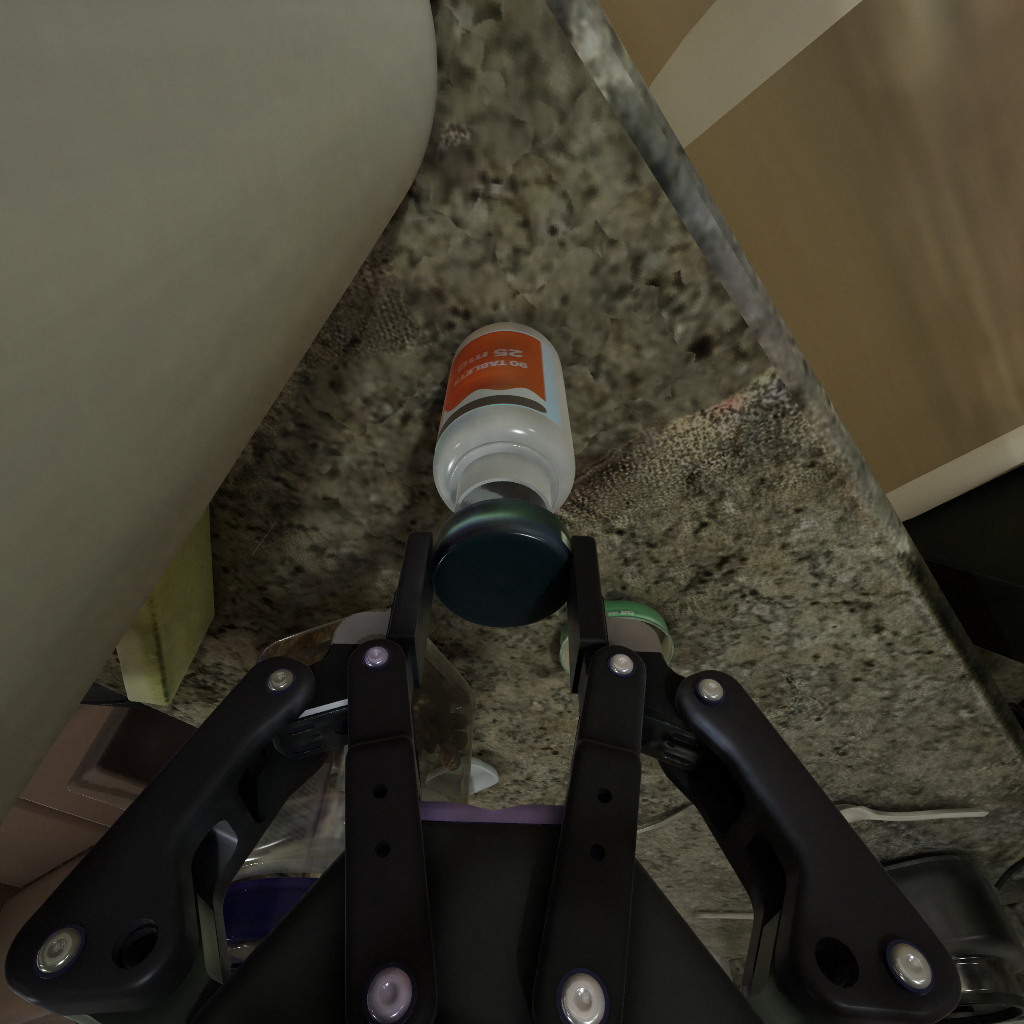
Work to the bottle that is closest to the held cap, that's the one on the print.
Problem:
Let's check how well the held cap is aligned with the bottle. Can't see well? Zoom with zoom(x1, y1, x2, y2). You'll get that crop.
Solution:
zoom(420, 440, 640, 660)
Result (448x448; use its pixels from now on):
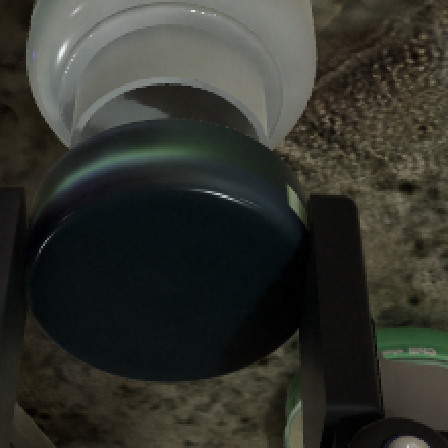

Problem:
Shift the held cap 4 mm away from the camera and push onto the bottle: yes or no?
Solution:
Yes. It's already straight, so go ahead.

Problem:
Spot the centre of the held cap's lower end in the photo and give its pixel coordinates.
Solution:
(170, 225)

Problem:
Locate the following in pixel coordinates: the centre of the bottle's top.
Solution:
(169, 157)

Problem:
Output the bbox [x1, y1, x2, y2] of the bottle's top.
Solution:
[69, 76, 269, 230]

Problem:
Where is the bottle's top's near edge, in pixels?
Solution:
(171, 76)

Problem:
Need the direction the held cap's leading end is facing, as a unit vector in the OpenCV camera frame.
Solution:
[-0.01, -0.64, 0.76]

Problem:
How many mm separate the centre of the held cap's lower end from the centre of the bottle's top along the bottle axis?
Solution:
19 mm

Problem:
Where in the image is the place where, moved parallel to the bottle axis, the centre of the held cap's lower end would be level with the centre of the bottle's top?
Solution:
(172, 140)
